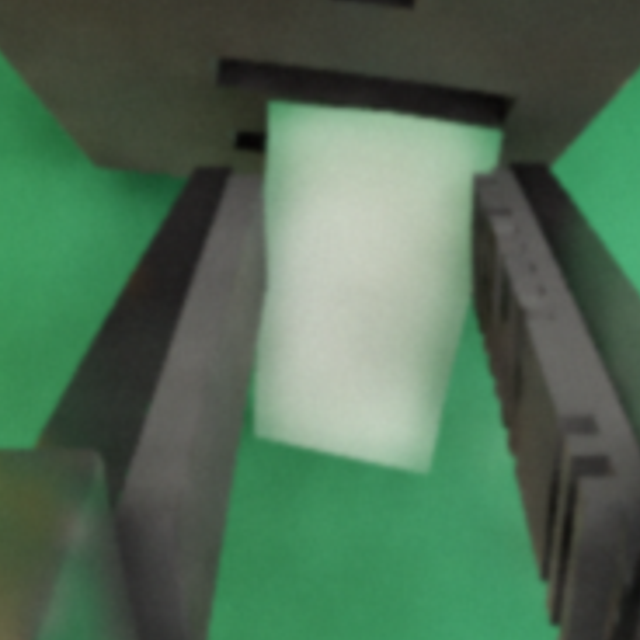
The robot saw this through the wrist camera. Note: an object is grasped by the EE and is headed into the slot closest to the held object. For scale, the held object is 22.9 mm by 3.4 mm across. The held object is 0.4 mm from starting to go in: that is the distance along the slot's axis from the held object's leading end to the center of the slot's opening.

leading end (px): (386, 113)
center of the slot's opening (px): (360, 89)
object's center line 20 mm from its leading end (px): (357, 314)
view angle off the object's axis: 84°
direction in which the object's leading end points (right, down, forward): [0.14, -0.98, -0.15]
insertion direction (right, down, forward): [0.12, -0.99, 0.06]
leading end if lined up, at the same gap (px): (360, 94)
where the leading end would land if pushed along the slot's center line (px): (387, 109)
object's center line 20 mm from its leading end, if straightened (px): (361, 314)

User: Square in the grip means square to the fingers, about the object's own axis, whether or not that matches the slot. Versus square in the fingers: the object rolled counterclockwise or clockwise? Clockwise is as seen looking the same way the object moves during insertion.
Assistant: counterclockwise

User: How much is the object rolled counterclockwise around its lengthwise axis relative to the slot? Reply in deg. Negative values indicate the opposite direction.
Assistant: 7

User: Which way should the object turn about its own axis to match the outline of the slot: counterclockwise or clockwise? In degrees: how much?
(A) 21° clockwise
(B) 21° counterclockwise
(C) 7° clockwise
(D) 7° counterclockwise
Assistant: C

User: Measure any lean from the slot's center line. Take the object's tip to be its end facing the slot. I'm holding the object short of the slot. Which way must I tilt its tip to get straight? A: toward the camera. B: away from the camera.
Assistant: B

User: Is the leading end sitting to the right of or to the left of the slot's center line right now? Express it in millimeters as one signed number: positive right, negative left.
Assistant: 2.7

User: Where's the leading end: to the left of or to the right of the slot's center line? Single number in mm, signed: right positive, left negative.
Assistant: 2.7

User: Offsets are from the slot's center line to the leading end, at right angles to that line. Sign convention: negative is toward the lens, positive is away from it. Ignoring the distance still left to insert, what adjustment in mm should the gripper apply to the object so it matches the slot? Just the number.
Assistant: -4.8

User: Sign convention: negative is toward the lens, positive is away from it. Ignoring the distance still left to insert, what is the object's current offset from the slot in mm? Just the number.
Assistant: 4.8
